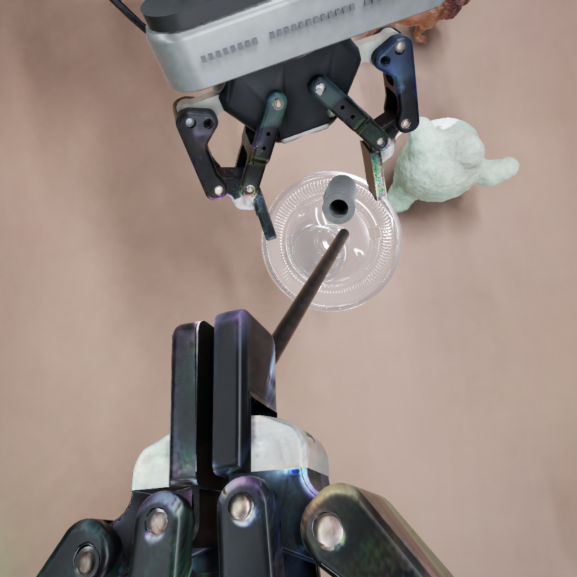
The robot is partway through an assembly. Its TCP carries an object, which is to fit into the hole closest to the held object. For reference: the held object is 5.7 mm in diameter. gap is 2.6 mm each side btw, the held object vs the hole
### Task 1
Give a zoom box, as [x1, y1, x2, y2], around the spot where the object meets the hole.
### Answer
[300, 170, 400, 270]
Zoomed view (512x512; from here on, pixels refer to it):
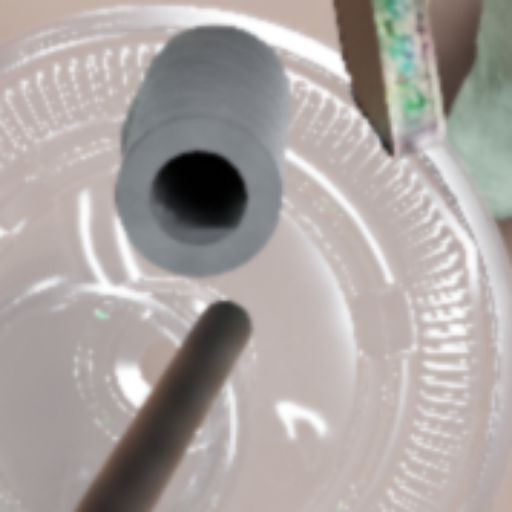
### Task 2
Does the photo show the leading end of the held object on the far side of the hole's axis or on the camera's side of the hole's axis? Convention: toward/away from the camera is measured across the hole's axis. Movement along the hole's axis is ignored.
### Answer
far side
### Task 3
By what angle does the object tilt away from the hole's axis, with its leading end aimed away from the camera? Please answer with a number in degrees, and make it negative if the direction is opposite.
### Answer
4
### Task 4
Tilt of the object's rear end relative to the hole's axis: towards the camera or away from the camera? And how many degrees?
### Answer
4° towards
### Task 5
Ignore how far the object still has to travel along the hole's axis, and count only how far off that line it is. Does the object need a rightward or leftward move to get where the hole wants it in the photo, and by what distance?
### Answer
Leftward, 5 mm
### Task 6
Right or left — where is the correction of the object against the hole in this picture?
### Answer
Left
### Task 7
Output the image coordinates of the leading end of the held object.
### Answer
(224, 327)
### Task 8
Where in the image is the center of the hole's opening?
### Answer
(198, 198)
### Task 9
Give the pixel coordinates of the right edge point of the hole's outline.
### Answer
(247, 205)
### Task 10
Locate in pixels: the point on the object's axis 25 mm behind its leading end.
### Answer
(186, 391)
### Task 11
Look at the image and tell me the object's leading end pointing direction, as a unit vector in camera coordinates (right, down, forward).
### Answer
[0.24, -0.34, 0.91]
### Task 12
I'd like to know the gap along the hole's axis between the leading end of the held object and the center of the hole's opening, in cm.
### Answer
2.5
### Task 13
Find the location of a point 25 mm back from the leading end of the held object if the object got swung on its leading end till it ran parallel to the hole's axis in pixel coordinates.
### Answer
(214, 413)
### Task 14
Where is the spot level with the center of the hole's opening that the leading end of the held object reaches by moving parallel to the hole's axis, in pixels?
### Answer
(233, 254)
